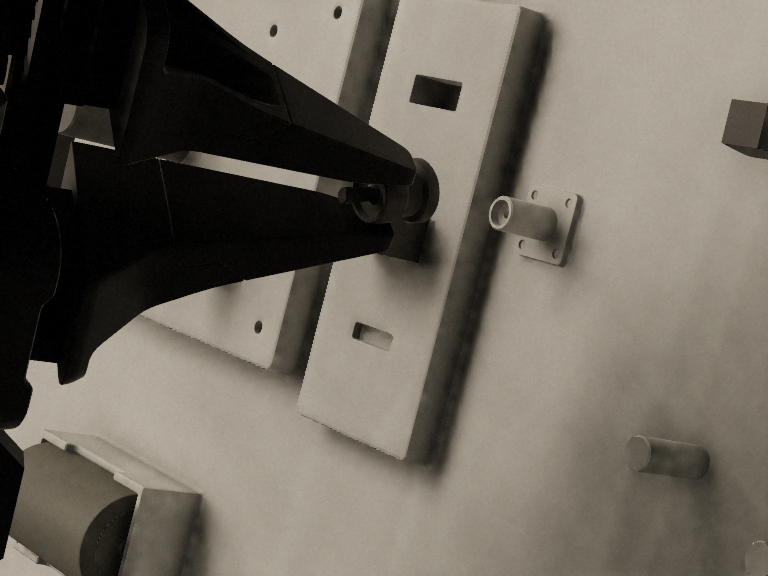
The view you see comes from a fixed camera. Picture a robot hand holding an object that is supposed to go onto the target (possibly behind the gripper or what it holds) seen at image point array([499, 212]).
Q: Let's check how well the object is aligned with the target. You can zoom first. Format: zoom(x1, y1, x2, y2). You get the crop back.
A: zoom(250, 60, 540, 350)
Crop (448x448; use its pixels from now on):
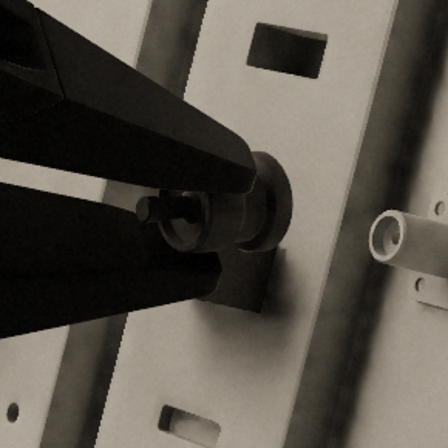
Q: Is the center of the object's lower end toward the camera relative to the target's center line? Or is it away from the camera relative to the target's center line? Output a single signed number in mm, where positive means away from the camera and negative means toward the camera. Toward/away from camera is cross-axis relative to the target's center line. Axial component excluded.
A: -1
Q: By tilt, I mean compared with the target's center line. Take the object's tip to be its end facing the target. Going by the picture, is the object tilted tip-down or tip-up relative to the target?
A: tip-up
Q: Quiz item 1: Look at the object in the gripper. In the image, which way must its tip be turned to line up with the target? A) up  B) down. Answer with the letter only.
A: B
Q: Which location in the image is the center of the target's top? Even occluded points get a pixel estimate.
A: (386, 235)
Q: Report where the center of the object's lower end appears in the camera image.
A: (262, 201)
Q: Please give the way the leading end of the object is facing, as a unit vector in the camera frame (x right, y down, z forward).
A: [0.78, -0.09, 0.61]
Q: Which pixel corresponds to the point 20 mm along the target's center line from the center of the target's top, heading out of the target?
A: (287, 211)
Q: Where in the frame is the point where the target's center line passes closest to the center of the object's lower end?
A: (259, 203)
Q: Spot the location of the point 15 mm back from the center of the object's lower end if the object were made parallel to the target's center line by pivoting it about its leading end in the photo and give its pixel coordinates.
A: (183, 180)
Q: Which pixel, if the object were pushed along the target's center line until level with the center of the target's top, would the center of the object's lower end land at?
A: (389, 233)
